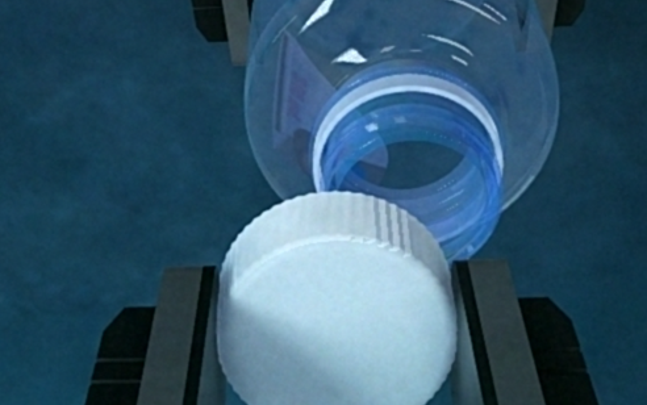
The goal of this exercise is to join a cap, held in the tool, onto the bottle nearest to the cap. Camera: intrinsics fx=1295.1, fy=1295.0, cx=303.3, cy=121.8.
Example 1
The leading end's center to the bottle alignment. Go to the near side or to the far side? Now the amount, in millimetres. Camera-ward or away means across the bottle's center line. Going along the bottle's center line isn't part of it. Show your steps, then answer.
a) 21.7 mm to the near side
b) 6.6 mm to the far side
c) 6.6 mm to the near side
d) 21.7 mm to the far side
Leading end at [334, 292], bottle at [412, 207]
Gap along the axis ≈ 29.8 mm
Pushed straight on, it lands at [332, 176]
Its miss has a component of 35.6 px to the near side
Scale that way ≈ 5.4 px/mm
Offset = 35.6 / 5.4 = 6.6 mm
Answer: b
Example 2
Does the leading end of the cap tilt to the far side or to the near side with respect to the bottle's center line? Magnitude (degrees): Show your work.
Leading end at [334, 292]
10 mm back along its center line: [336, 335]
If it were straight, that would be at [335, 340]
The difference has a component of 4.1 px to the near side
At about 6.15 px/mm, that's 4.1 / 6.15 = 0.7 mm
Its tail end leans asin(0.7 / 10) = 4° that way, so its leading end points to the far side
Answer: far side, 4 degrees
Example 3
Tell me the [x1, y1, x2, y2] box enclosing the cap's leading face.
[218, 190, 451, 387]
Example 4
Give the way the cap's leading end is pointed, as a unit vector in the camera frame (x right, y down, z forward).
[0.00, -0.43, 0.90]
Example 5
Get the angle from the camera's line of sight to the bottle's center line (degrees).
33 degrees
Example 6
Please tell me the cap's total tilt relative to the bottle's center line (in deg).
4 degrees
